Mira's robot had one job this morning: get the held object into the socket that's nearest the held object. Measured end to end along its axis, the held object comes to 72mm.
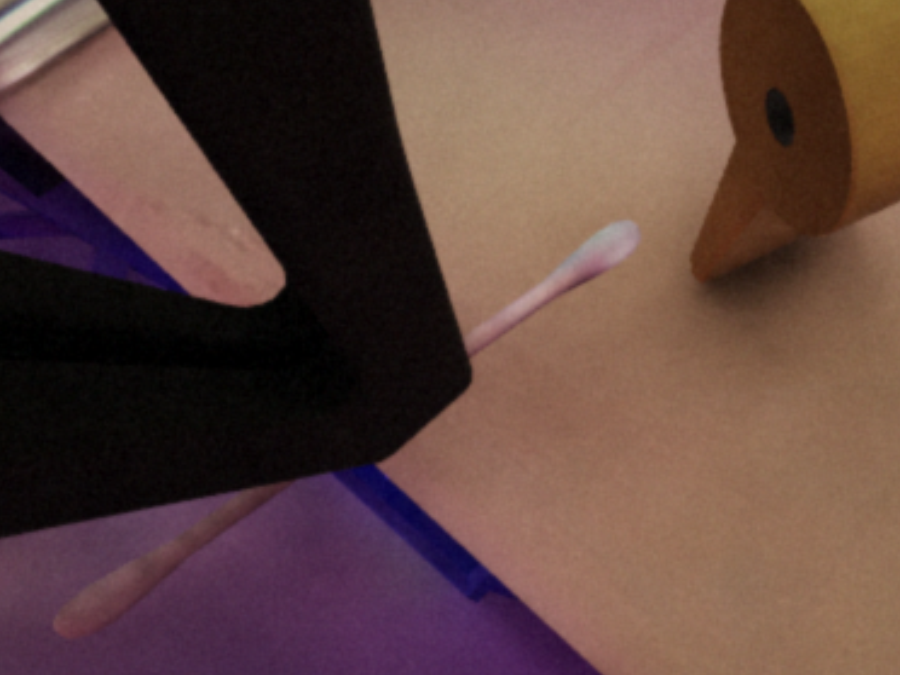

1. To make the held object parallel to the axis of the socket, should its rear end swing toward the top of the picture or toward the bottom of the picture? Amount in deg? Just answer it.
10° up

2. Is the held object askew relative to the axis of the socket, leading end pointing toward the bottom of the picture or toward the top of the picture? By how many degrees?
10° up

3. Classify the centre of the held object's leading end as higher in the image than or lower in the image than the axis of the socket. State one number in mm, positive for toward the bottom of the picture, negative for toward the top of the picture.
4.6

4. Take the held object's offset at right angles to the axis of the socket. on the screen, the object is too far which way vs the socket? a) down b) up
a

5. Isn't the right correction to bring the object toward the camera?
Yes
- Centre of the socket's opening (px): (779, 117)
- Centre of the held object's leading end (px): (638, 226)
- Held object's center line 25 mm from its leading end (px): (460, 352)
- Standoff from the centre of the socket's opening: 17.6 mm
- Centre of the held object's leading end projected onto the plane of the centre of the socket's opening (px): (766, 170)
